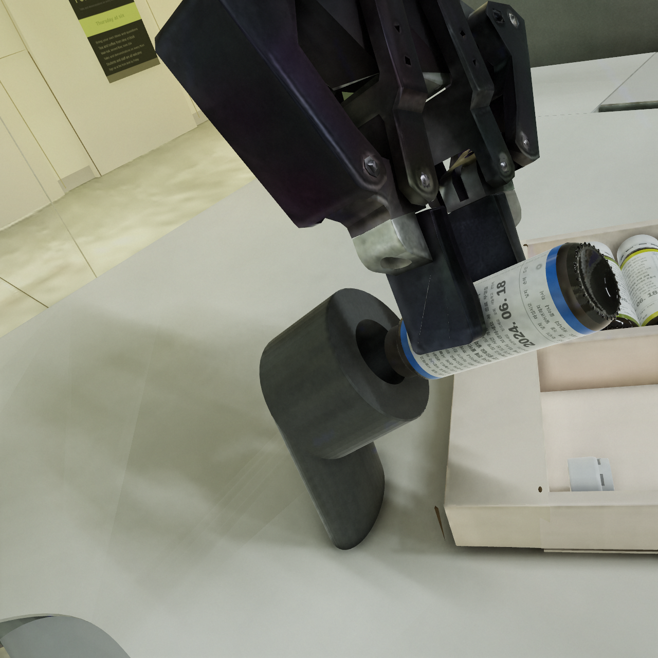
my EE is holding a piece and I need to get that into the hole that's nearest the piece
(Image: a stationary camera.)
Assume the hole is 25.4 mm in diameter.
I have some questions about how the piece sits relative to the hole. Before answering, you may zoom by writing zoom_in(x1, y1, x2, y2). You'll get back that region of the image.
zoom_in(278, 90, 658, 470)
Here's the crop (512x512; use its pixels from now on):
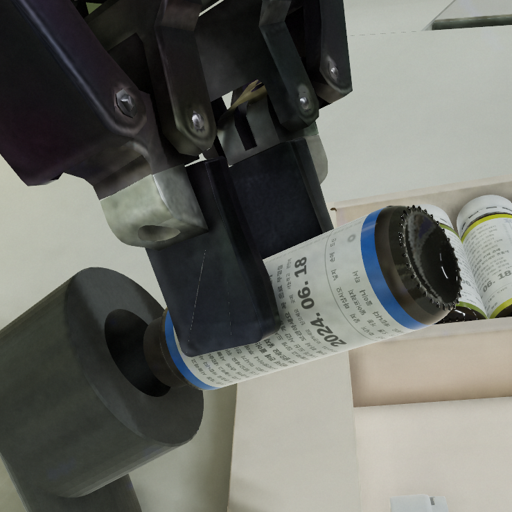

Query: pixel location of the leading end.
x=170, y=352

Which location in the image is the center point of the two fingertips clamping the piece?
x=277, y=323

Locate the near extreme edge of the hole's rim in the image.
x=116, y=365

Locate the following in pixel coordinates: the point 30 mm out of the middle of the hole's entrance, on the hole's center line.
x=232, y=293

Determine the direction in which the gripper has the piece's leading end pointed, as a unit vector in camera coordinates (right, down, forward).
[-0.60, 0.28, 0.75]

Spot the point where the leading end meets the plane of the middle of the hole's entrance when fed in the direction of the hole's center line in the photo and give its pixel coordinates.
x=148, y=365

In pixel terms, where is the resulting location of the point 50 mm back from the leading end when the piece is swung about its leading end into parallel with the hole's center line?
x=343, y=246

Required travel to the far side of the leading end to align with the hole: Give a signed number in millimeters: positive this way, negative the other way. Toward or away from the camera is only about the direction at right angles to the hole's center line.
-0.2

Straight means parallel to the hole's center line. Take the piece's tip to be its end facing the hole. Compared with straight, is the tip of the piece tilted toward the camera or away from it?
The tip is tilted 15° away from the camera.

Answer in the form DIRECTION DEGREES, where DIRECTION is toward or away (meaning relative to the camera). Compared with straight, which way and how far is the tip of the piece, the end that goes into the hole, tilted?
away 15

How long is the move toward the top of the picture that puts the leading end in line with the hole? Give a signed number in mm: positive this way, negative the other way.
4.1

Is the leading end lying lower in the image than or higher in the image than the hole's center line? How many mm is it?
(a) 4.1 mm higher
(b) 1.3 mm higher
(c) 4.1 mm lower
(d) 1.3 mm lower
c

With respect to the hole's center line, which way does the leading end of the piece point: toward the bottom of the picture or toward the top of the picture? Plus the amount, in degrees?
up, 8°

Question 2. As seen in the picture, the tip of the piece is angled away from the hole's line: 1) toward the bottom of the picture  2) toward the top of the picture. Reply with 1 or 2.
2

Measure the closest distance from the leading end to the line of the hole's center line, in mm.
4.1 mm
